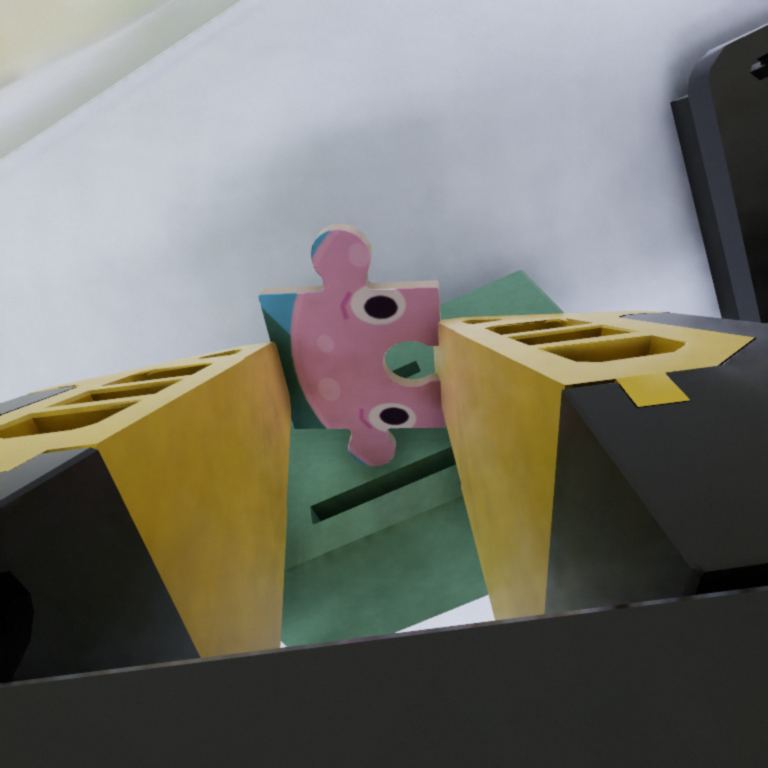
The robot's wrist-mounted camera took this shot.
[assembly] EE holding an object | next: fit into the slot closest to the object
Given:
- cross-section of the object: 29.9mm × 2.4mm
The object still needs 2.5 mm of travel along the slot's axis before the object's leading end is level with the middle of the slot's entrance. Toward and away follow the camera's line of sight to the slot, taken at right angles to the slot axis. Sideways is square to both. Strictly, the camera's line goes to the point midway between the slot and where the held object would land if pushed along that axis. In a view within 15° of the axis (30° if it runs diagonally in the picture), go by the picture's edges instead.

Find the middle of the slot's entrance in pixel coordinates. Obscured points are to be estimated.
[384, 484]

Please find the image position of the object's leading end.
[374, 462]

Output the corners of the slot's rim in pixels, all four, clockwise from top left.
[310, 506], [454, 445], [462, 461], [312, 525]

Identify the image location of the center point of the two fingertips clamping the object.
[359, 363]

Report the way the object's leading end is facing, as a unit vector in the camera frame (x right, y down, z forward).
[0.10, 0.79, 0.60]

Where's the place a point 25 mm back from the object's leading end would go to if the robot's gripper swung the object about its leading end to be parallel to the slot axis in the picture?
[324, 373]

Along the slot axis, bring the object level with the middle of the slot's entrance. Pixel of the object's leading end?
[378, 470]

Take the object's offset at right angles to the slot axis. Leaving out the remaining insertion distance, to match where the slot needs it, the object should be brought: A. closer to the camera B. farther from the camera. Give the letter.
A

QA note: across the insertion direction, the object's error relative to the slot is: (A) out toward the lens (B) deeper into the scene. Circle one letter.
B

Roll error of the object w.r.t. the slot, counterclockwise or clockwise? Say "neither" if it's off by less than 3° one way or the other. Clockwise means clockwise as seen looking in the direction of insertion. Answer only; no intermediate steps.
Clockwise

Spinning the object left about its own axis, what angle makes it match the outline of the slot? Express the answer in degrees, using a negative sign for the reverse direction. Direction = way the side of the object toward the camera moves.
-17

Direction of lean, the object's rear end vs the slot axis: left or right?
Right

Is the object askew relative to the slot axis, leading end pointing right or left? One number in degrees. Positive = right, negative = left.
-14

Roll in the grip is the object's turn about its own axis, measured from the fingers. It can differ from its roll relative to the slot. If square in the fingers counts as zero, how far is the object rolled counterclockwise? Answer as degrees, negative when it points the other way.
-10
